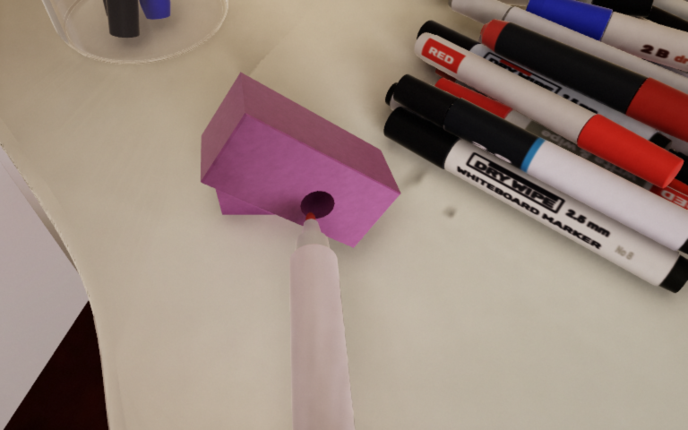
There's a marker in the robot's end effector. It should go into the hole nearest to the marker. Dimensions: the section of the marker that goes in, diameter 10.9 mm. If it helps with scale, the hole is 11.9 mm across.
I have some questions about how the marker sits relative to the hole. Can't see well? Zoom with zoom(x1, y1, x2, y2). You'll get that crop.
zoom(230, 160, 380, 310)
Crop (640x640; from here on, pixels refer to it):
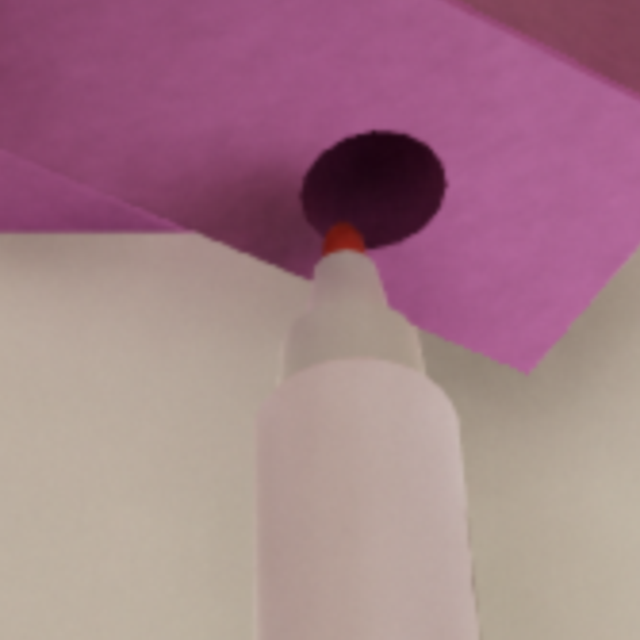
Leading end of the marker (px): [342, 225]
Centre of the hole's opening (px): [373, 191]
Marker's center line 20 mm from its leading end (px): [353, 398]
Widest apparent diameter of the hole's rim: 148 px
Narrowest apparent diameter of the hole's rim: 115 px
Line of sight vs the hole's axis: 38°
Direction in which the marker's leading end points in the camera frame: [-0.09, -0.64, 0.76]
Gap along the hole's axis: 3.6 mm
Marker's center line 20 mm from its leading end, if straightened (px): [381, 390]
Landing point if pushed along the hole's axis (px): [335, 198]
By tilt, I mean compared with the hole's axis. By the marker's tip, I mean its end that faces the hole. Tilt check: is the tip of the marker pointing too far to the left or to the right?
right
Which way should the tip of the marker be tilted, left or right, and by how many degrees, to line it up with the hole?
Left, 6 degrees
